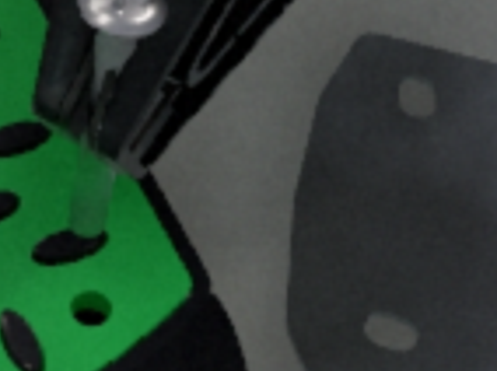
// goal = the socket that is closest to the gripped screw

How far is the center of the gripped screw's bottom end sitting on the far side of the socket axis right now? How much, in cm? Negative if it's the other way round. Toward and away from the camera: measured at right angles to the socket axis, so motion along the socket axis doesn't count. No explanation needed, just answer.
+0.74
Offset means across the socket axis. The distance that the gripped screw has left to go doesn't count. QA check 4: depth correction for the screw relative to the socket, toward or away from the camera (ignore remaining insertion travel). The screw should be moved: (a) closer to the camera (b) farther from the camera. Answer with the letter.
a
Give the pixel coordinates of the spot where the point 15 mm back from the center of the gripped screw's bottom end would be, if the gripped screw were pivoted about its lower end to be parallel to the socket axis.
[95, 128]
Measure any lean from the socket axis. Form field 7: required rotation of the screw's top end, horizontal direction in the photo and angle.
Left, 2.6°
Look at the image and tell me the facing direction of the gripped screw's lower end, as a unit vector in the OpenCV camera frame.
[-0.14, 0.57, 0.81]
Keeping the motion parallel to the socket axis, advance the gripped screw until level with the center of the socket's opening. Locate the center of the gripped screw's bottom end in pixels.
[84, 248]
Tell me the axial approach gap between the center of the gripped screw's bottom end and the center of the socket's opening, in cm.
0.45
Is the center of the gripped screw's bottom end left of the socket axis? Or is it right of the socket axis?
Left
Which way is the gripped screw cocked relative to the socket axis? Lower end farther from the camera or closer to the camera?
Closer
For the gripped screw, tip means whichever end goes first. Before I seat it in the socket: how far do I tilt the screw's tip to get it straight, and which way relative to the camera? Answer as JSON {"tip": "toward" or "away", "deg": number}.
{"tip": "away", "deg": 4.8}
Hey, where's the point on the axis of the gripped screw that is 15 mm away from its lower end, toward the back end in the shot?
[103, 119]
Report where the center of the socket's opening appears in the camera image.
[91, 308]
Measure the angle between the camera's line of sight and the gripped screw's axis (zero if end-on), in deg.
41.5
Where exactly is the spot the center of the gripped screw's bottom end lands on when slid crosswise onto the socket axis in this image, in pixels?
[93, 283]
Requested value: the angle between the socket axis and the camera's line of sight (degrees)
34.0
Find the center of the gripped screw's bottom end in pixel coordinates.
[86, 222]
